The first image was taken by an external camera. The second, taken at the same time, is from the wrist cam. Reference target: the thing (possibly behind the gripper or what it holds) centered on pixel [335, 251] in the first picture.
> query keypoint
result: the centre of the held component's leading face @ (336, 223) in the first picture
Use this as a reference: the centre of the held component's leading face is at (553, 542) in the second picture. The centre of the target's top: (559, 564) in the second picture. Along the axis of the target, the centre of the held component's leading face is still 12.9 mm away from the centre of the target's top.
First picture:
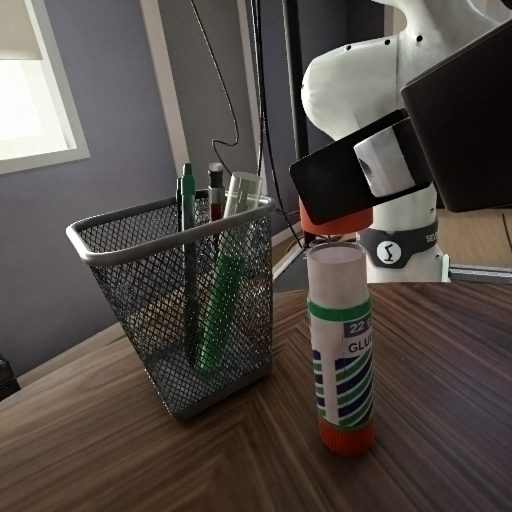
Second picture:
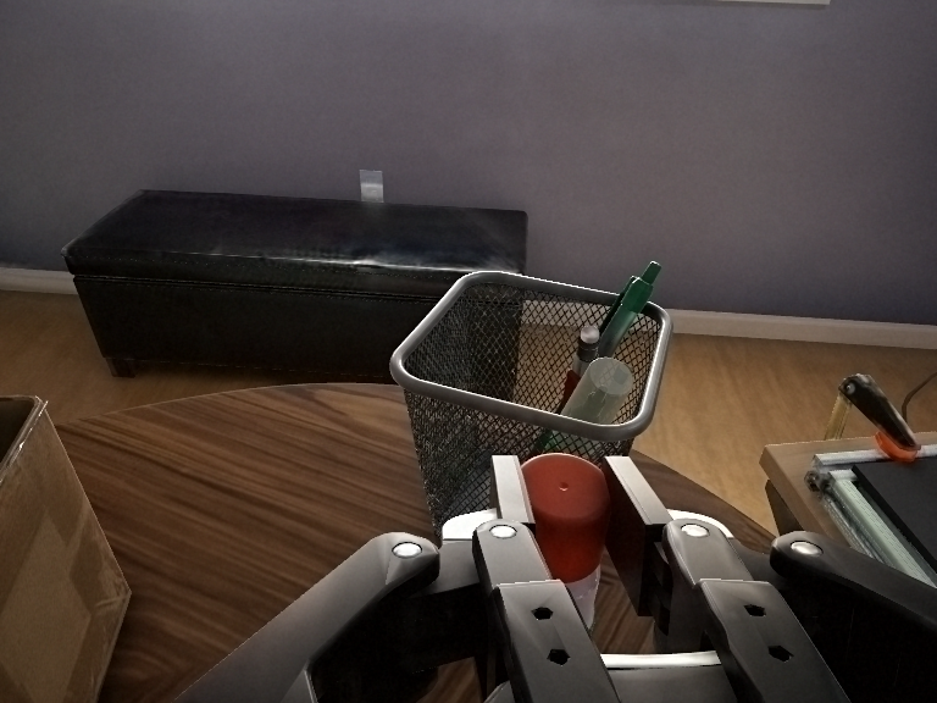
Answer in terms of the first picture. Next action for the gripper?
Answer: Shift the held component 1 mm to the left and 4 mm further from the camera. Then push it straight on.
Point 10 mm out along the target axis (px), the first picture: (334, 228)
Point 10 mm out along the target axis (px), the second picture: (563, 541)
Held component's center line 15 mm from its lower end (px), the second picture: (560, 504)
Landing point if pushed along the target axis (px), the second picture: (548, 572)
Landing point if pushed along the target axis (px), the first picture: (338, 255)
